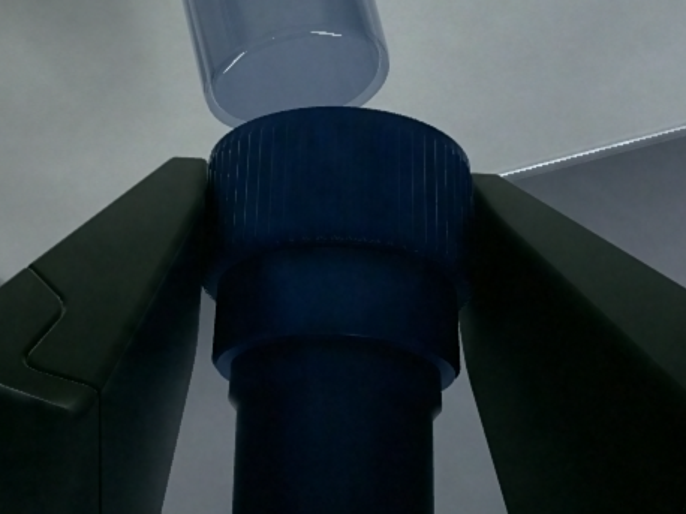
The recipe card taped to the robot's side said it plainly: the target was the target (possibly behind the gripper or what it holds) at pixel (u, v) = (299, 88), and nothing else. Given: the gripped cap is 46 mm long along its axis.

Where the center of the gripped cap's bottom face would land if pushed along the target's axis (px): (321, 107)
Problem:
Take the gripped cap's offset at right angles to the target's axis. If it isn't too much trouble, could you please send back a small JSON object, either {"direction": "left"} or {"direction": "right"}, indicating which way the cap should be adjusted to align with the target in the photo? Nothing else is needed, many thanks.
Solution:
{"direction": "left"}
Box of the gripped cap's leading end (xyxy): [209, 103, 470, 225]
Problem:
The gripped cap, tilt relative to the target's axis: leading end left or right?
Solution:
Right
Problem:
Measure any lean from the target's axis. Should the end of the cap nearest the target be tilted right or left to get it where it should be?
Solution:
left
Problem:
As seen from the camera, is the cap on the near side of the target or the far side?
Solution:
far
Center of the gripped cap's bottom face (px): (337, 170)
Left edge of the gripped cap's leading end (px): (211, 174)
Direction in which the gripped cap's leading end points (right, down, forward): [0.07, -0.84, 0.53]
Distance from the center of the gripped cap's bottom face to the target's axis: 6 mm
